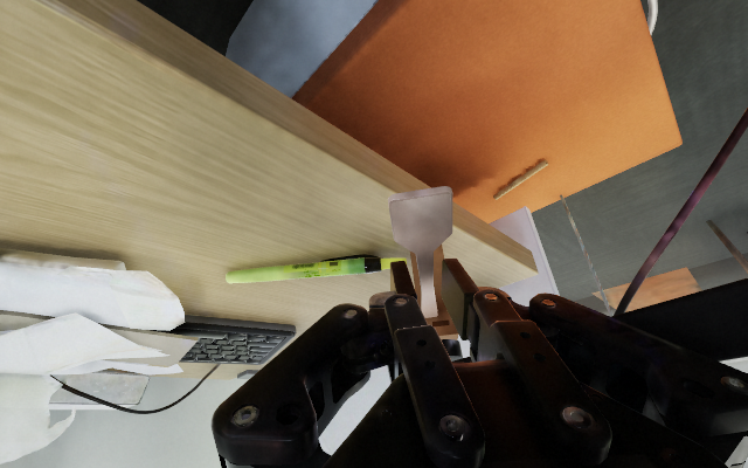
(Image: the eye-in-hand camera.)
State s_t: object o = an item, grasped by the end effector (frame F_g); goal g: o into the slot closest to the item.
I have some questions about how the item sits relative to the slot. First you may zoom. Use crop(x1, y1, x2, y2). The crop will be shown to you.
crop(360, 260, 480, 380)
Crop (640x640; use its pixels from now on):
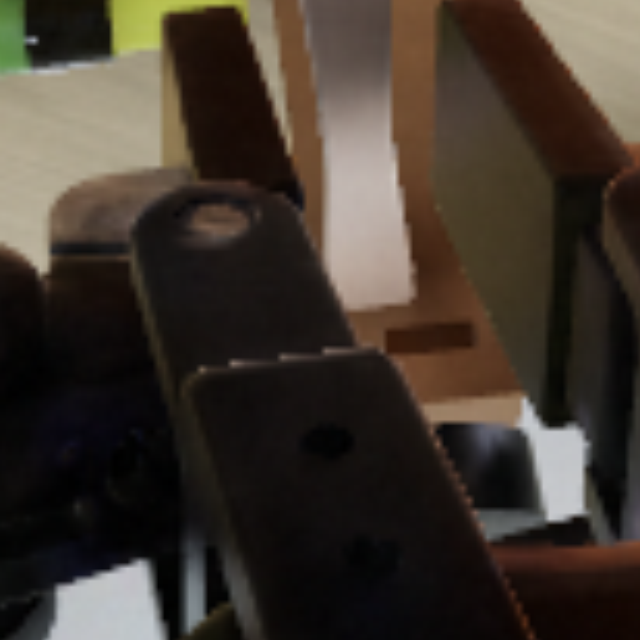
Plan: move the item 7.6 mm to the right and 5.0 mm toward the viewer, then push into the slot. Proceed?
Yes. It's already straight, so go ahead.
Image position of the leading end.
(370, 297)
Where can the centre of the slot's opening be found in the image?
(429, 338)
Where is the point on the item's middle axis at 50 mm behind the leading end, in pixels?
(359, 168)
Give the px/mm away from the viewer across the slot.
7.6
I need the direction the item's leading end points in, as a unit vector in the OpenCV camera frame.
[0.16, 0.48, 0.86]
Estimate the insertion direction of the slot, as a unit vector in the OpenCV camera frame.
[0.16, 0.49, 0.86]
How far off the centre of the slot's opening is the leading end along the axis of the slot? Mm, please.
Unclear when looking along the axis: probably 0 to 19 mm. A look from the side would help.
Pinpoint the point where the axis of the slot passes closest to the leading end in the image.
(429, 336)
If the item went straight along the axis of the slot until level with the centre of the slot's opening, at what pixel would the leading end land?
(370, 299)
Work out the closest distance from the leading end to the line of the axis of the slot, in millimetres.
9.1 mm
